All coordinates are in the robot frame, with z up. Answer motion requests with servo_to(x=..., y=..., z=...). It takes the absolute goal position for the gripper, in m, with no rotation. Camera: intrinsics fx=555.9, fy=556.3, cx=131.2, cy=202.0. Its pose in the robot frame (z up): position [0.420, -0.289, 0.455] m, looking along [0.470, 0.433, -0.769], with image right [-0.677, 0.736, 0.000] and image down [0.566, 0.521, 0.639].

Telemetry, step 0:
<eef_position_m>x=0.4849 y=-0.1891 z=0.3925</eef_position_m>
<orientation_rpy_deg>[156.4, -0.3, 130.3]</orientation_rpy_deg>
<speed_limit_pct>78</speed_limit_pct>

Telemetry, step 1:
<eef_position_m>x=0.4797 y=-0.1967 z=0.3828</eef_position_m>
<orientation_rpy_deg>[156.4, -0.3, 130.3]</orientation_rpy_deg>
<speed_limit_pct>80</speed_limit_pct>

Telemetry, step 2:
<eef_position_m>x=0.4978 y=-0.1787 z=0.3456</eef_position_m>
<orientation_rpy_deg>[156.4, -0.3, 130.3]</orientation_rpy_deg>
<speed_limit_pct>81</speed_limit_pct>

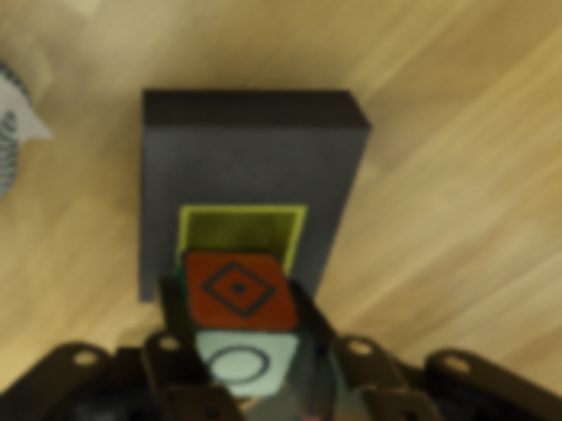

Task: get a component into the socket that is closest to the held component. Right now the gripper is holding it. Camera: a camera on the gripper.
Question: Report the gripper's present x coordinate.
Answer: 0.4978
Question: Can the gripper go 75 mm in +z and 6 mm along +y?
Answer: servo_to(x=0.4978, y=-0.1727, z=0.4206)
